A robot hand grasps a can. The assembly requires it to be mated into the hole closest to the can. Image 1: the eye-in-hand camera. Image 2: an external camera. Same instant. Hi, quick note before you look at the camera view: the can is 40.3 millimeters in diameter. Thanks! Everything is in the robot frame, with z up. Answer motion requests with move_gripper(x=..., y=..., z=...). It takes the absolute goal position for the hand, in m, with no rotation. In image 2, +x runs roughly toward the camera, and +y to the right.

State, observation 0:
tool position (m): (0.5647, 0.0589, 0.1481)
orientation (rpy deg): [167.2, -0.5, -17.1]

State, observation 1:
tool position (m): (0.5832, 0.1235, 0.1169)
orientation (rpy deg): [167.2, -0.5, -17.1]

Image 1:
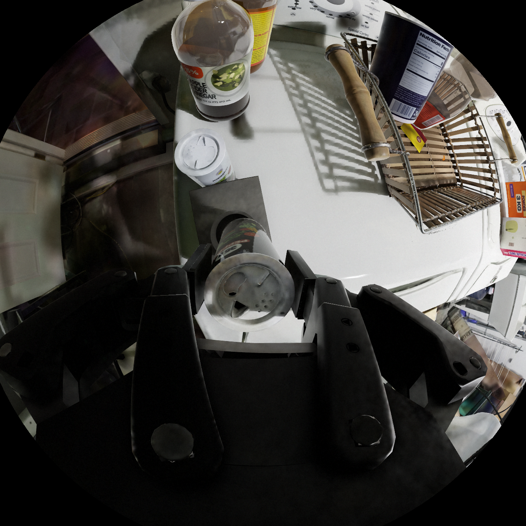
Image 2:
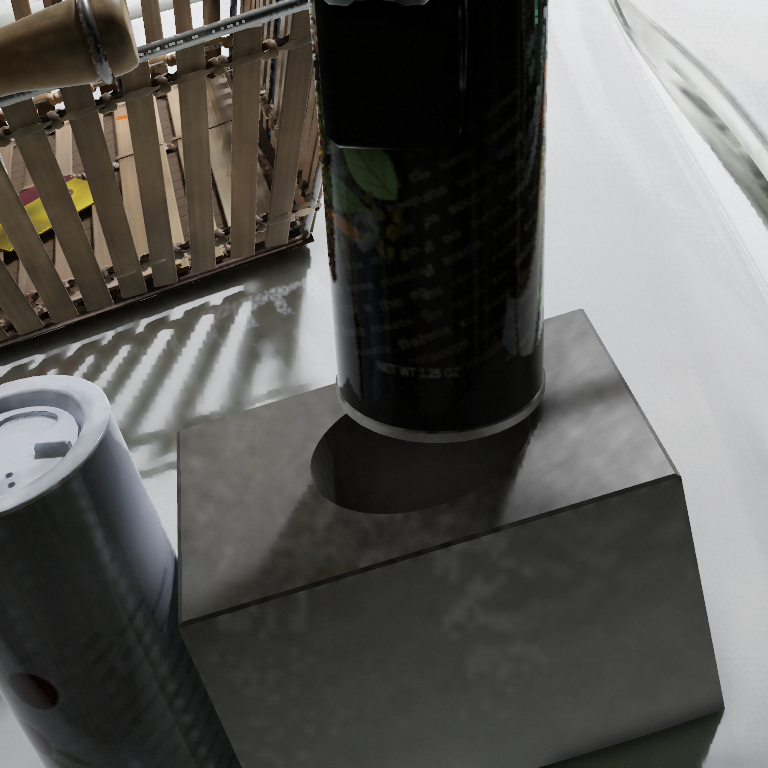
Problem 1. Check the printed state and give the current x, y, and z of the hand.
(0.5832, 0.1235, 0.1169)

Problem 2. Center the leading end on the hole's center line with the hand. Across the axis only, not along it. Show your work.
Now at (0.5832, 0.1235, 0.1169)
Move by (0.0072, -0.0071, 0.0000)
x: 0.5832 + 0.0072 = 0.5904
y: 0.1235 - 0.0071 = 0.1164
z: 0.1169 + 0.0000 = 0.1169
Answer: move_gripper(x=0.5904, y=0.1164, z=0.1169)

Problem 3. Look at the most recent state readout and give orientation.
[167.2, -0.5, -17.1]
